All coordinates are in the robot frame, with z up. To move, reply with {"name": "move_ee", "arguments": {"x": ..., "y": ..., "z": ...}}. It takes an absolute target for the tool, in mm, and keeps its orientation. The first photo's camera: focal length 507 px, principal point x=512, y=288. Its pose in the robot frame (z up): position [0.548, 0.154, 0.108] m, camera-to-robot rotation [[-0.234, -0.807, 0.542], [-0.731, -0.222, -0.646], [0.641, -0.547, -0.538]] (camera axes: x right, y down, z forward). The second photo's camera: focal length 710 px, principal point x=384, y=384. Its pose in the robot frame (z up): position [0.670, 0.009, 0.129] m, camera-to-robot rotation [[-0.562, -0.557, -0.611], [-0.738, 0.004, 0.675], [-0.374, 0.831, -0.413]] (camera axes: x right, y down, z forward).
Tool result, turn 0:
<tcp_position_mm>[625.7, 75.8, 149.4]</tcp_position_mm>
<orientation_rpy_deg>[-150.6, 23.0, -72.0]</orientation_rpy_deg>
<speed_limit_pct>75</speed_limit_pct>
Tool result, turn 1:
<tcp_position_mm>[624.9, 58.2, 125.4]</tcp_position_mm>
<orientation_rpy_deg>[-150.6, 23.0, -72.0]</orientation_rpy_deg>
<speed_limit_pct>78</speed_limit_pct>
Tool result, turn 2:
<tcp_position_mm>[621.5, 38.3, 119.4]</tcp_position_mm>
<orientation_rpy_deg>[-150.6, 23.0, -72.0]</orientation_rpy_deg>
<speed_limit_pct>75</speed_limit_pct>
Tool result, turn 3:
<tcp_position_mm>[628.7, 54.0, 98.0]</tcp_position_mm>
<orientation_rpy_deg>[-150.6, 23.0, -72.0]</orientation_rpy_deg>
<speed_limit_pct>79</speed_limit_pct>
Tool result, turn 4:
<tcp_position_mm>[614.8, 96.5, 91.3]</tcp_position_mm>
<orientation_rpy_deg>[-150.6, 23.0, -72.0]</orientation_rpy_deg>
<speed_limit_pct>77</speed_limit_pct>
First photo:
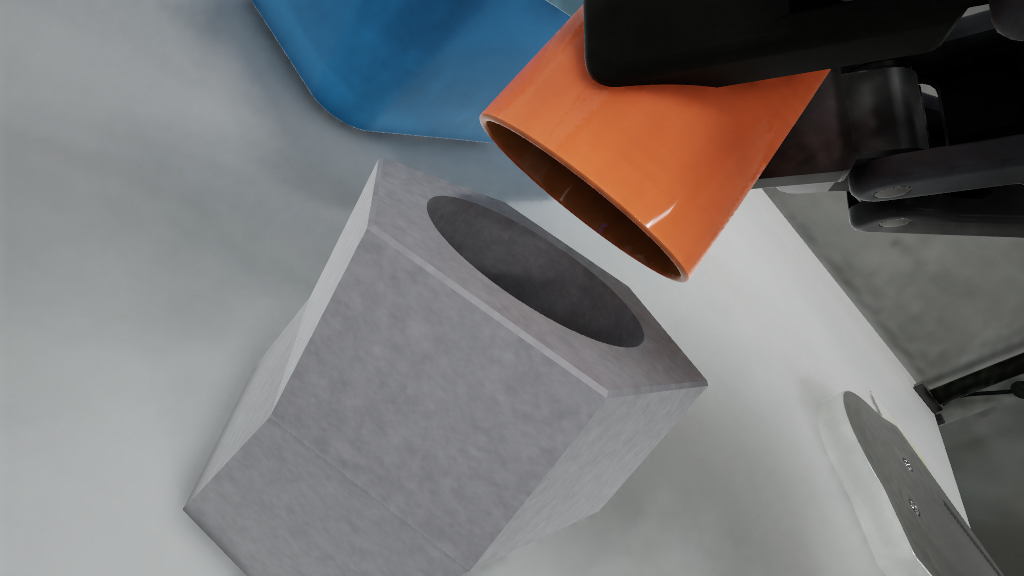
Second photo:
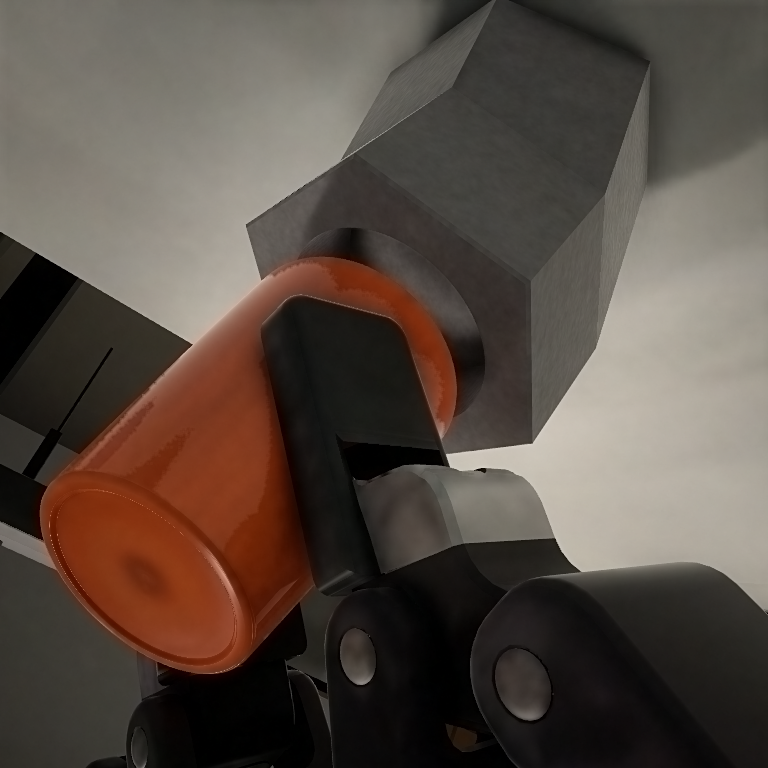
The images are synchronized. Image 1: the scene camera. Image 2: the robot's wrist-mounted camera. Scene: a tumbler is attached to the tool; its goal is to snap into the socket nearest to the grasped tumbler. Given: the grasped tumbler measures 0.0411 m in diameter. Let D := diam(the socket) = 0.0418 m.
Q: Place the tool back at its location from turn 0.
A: {"name": "move_ee", "arguments": {"x": 625.7, "y": 75.8, "z": 149.4}}

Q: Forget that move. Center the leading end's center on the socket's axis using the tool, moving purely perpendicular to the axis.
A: {"name": "move_ee", "arguments": {"x": 614.7, "y": 96.6, "z": 91.3}}

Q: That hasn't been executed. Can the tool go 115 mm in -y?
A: {"name": "move_ee", "arguments": {"x": 614.8, "y": -18.5, "z": 91.3}}
